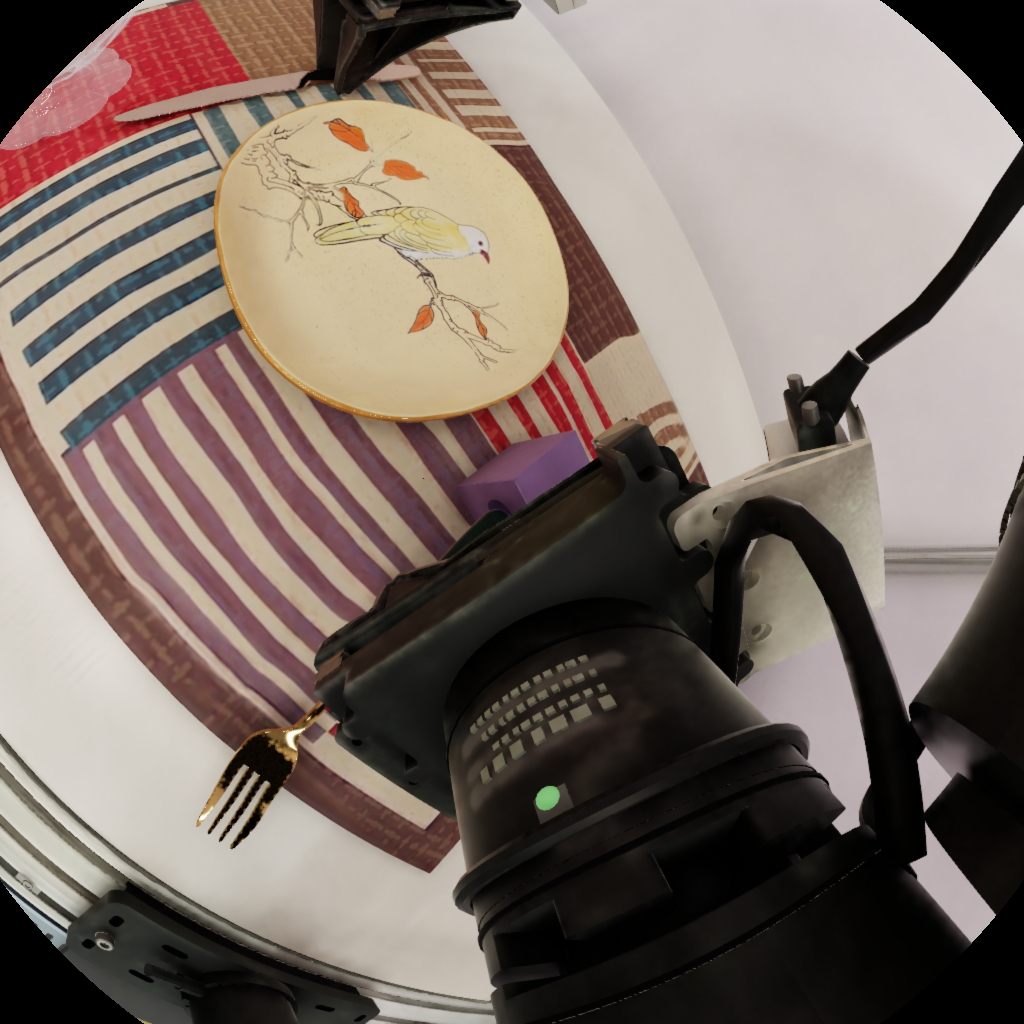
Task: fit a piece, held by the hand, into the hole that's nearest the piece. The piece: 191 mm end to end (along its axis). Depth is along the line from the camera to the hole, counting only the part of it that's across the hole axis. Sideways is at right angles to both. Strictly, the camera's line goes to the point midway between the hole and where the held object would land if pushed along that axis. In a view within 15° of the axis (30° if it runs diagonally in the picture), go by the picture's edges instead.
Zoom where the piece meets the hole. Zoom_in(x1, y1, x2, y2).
zoom_in(450, 460, 550, 560)
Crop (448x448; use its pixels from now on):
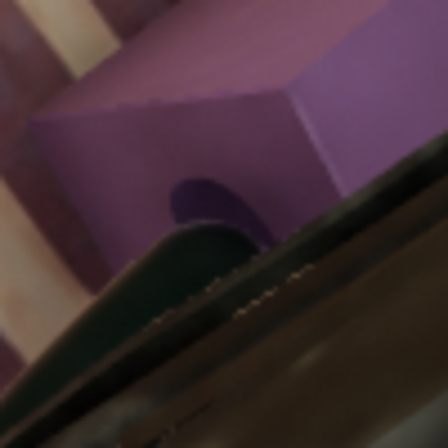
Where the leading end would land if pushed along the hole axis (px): [262, 237]
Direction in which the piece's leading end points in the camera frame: [0.61, -0.64, 0.46]
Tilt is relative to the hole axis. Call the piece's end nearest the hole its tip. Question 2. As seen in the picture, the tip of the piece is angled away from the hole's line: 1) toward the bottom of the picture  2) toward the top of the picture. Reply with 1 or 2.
2
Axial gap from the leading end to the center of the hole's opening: 2 mm
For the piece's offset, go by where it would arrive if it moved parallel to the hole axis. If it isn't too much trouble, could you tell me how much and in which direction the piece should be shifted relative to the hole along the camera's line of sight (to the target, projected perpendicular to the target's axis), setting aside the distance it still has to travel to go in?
7 mm away from the camera
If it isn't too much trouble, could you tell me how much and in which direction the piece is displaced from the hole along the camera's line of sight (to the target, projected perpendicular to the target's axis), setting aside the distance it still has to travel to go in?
7 mm toward the camera
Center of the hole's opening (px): [239, 259]
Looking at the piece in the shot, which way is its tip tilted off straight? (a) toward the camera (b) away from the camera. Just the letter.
a
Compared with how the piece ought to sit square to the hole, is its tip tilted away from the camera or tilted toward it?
Toward it
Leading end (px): [252, 246]
